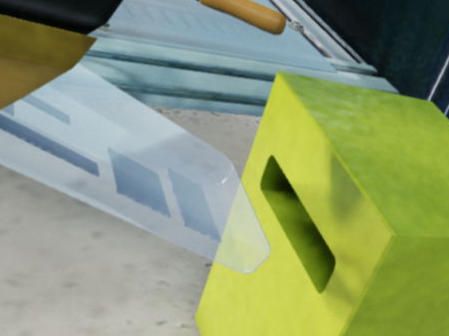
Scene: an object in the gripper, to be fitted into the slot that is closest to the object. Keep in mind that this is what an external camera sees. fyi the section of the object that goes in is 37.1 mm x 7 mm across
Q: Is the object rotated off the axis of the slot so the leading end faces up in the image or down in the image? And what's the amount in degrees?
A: down, 22 degrees

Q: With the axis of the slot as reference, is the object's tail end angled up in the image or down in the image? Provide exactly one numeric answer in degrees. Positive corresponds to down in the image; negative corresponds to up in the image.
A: -22

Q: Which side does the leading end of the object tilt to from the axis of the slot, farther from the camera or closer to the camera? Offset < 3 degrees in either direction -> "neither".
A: farther

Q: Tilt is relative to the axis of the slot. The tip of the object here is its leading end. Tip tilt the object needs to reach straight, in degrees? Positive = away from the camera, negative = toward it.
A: -13°

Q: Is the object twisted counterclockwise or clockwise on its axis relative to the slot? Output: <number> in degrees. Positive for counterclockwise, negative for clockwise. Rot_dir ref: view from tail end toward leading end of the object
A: 0

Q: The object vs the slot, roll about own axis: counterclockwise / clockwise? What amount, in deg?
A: 0 degrees
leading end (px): (244, 215)
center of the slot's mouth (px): (294, 220)
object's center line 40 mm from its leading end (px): (68, 120)
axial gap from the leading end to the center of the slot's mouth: 12.2 mm
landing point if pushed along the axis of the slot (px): (294, 217)
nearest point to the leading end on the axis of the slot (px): (244, 218)
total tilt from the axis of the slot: 25 degrees
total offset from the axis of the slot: 0.5 mm
